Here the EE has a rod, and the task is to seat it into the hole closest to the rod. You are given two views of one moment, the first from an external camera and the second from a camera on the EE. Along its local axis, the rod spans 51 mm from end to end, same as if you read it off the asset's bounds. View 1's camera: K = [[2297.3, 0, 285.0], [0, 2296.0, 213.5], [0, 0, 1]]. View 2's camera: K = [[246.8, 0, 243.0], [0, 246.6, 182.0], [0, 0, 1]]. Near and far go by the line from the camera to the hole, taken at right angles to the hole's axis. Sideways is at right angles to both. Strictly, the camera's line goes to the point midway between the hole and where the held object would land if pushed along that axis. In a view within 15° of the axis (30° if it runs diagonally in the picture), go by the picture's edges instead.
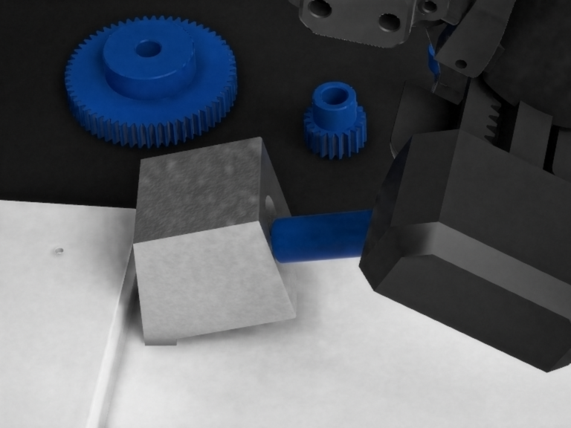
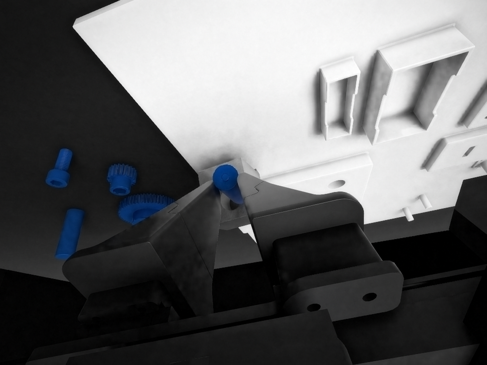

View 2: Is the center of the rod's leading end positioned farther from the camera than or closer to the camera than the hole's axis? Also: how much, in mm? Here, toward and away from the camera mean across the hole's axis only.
Closer, 5.4 mm
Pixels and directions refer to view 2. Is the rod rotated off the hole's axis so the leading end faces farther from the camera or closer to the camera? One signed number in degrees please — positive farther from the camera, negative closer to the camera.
11
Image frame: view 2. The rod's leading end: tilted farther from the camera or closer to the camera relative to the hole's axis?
Farther
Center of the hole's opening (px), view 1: (272, 222)
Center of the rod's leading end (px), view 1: (278, 241)
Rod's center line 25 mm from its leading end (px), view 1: (352, 234)
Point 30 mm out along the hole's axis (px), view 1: (365, 205)
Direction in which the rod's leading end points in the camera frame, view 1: [-0.92, 0.08, 0.38]
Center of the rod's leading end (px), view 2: (239, 194)
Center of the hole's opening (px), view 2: (230, 198)
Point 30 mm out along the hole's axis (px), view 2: (212, 190)
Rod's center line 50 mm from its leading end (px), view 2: (225, 177)
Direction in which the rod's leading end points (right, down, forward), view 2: [0.14, 0.23, 0.96]
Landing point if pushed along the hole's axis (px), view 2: (240, 194)
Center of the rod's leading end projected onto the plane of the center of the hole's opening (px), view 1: (273, 242)
